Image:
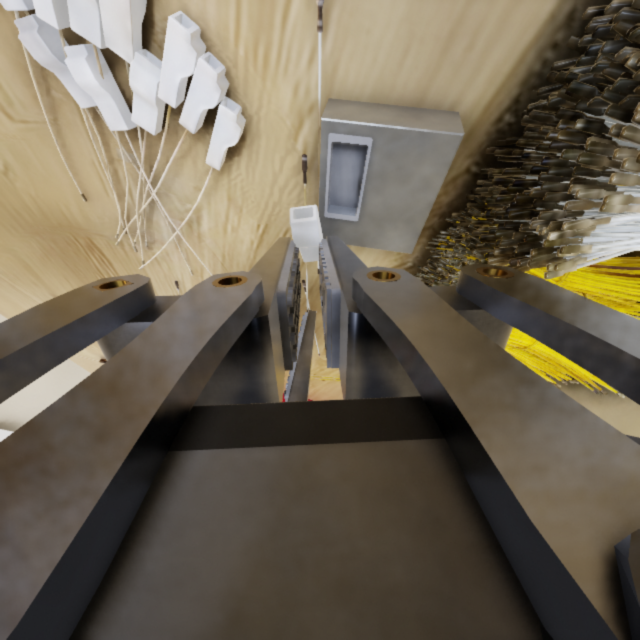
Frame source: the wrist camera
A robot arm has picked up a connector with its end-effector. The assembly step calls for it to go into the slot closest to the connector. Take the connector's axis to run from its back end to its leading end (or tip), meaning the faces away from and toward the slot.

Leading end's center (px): [309, 229]
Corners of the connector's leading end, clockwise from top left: [289, 207], [316, 203], [325, 247], [303, 249]
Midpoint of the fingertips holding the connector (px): [309, 267]
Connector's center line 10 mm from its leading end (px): [310, 250]
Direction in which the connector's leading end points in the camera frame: [-0.04, -0.94, 0.33]
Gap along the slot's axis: 26 mm
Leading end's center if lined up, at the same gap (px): [337, 220]
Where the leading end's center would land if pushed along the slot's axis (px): [319, 192]
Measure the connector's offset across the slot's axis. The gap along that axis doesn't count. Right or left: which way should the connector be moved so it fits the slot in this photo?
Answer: right
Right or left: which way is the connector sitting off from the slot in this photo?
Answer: left
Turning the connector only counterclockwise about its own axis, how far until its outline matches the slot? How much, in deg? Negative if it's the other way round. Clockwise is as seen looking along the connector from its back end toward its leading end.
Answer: -8.3
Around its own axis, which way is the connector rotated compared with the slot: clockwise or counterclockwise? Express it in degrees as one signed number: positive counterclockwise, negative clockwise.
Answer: 8.3
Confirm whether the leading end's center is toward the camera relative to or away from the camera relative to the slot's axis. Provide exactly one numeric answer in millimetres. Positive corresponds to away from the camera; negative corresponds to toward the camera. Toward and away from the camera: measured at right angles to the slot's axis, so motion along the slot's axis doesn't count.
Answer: 8
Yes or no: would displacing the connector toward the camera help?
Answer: Yes
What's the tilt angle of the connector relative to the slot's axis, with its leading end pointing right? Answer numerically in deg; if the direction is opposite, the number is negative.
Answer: -14.1
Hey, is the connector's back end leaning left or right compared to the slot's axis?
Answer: Right
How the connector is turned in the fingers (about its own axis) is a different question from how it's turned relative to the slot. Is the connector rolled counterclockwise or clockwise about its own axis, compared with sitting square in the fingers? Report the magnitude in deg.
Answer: Counterclockwise, 8.0 degrees
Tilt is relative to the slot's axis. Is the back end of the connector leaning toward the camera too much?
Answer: No
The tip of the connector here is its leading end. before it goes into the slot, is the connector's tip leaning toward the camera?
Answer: yes
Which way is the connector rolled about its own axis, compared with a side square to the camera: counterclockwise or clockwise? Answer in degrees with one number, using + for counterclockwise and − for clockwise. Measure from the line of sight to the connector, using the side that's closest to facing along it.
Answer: 8.3
